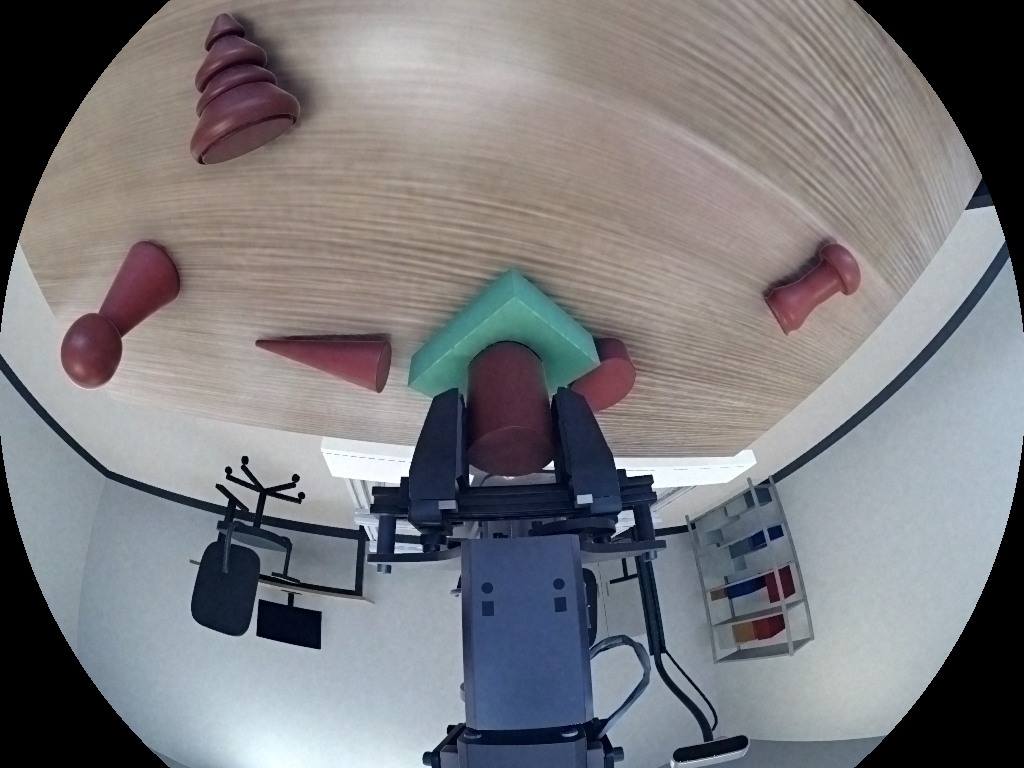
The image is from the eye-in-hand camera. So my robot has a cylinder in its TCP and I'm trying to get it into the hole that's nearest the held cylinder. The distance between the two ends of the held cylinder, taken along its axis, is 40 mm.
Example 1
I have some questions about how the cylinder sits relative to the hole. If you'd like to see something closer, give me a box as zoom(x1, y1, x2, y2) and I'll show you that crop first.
zoom(410, 290, 650, 530)
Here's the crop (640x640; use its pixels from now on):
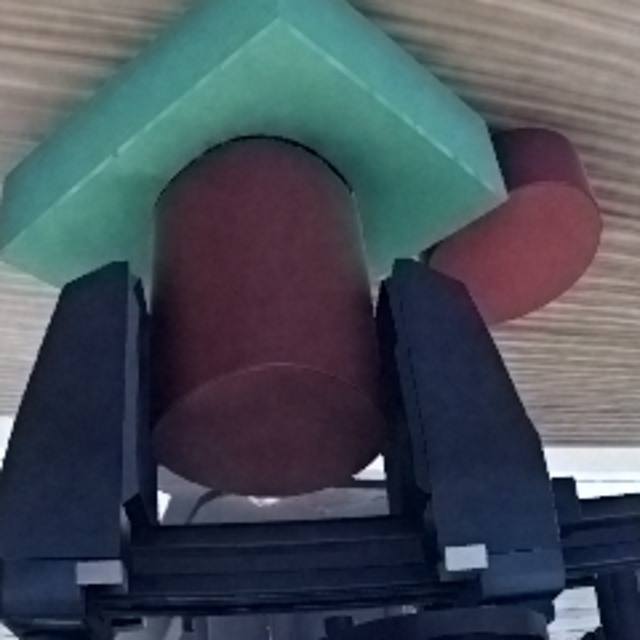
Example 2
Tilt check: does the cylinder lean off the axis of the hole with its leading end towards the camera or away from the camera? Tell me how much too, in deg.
away, 1 deg
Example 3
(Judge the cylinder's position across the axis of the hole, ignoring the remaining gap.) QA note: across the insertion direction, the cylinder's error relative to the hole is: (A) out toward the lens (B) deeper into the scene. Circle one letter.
A
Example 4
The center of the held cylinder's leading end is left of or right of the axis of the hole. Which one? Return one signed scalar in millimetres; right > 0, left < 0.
-0.1
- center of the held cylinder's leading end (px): (260,222)
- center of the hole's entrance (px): (261,225)
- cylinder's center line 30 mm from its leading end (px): (274,380)
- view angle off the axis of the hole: 51 deg
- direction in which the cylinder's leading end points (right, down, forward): [-0.08, -0.78, 0.62]
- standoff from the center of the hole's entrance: 2.0 mm
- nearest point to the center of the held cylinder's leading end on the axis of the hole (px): (261,234)
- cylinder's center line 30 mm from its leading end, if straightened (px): (273,381)
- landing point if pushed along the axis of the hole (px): (259,213)
